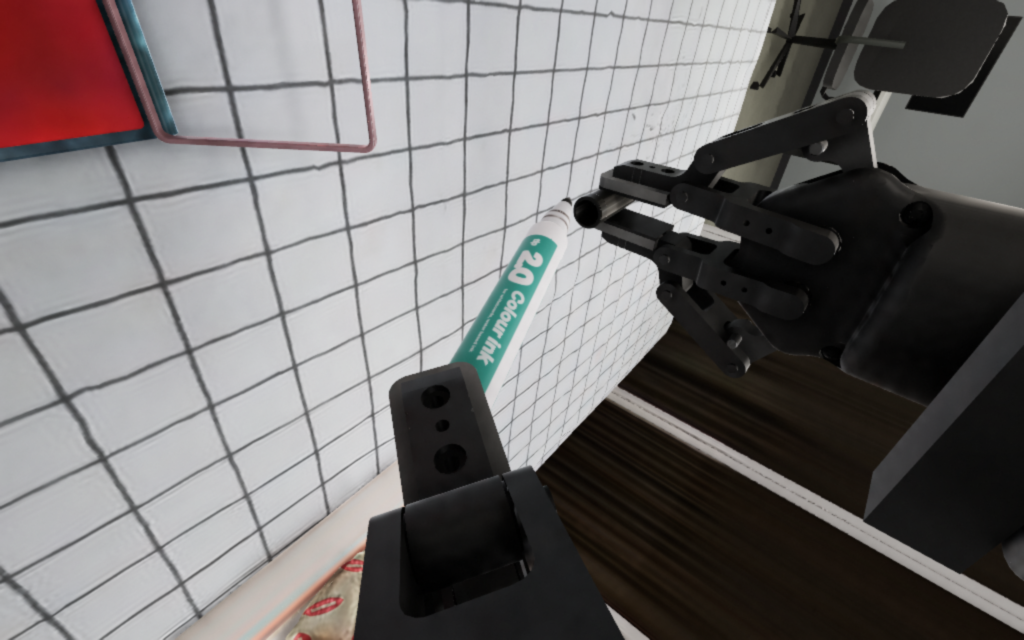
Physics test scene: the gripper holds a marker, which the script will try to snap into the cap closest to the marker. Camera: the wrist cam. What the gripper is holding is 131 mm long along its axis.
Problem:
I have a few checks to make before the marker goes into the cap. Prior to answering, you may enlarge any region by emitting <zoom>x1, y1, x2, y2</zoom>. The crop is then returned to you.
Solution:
<zoom>520, 90, 690, 260</zoom>
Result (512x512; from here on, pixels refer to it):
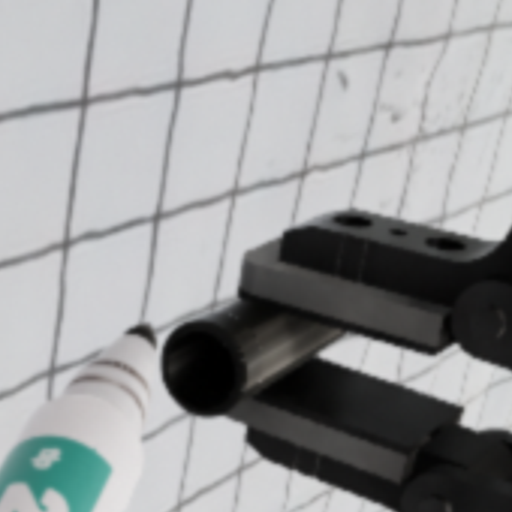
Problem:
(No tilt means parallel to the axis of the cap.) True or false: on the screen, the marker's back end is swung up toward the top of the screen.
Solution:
False
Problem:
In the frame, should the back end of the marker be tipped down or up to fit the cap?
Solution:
up
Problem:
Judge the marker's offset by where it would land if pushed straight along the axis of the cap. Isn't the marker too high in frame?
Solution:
Yes
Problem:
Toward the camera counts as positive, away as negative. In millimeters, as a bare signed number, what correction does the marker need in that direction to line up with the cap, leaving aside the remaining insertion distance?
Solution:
-12
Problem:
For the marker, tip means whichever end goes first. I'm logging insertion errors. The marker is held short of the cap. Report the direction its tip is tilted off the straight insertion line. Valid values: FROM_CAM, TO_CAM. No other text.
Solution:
FROM_CAM
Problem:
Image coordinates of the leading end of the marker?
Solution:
(147, 327)
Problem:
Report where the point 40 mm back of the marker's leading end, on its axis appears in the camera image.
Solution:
(63, 487)
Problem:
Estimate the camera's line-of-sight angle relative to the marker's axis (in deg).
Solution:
32.6°
